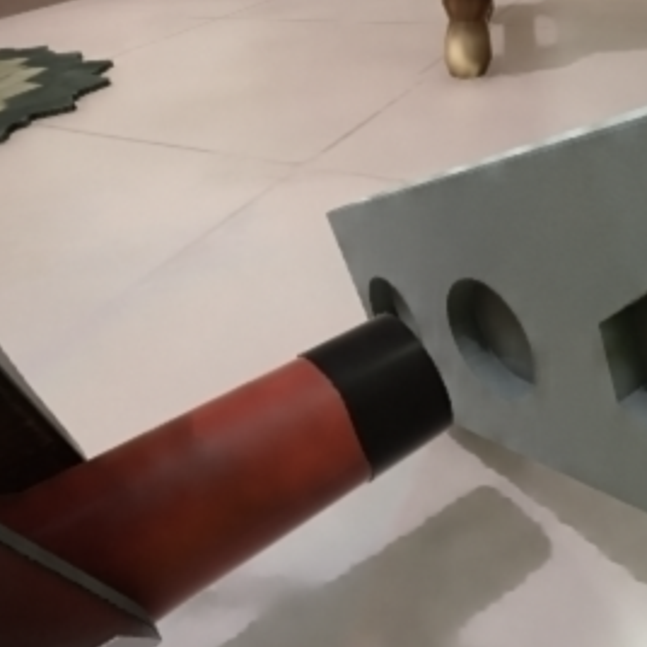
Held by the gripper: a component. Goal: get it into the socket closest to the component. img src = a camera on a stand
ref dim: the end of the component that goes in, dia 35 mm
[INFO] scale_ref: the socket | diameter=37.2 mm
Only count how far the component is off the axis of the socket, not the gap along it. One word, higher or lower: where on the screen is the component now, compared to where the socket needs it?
higher
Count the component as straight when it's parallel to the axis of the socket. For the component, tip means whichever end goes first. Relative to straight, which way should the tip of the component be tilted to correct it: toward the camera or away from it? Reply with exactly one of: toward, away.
away
